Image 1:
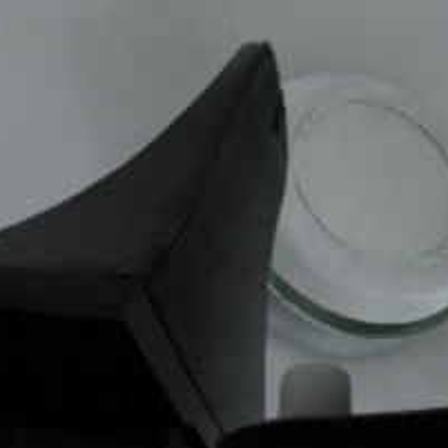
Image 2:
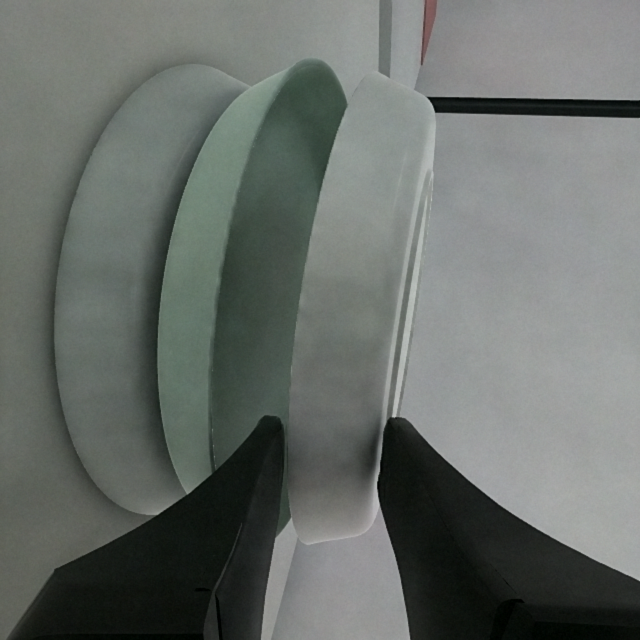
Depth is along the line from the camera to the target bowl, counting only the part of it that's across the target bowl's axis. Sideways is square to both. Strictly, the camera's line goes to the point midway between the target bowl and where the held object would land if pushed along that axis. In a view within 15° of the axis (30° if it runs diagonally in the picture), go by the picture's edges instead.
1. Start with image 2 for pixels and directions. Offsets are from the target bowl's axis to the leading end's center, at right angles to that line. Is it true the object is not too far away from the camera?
No

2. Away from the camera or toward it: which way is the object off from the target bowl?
away

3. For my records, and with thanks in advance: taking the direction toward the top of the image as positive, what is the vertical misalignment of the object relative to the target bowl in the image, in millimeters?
+1.1 mm
